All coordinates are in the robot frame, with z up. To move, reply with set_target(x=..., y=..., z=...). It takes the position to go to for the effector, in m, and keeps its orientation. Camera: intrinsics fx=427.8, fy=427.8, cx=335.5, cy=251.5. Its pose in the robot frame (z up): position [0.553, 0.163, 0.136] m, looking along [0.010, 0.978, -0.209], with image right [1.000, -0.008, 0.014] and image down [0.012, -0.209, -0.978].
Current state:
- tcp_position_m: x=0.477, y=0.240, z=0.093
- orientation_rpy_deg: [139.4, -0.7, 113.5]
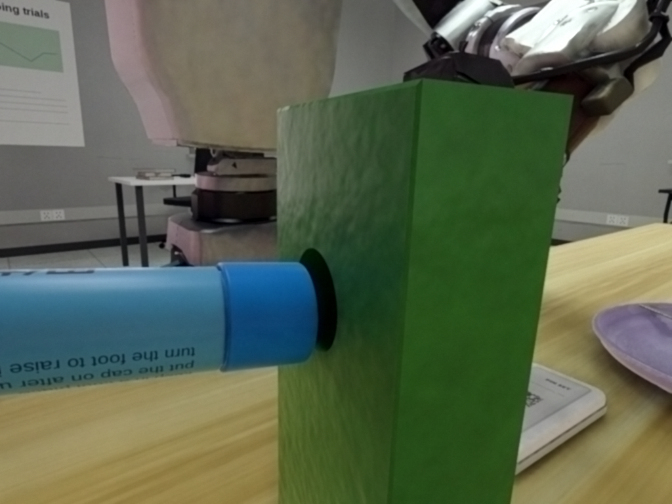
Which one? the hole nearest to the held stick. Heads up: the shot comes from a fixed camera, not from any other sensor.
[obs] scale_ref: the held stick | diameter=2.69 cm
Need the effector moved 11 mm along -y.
set_target(x=0.477, y=0.229, z=0.093)

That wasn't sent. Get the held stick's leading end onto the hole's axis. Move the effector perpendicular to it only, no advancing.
set_target(x=0.477, y=0.240, z=0.096)

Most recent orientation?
[139.4, -0.7, 113.5]
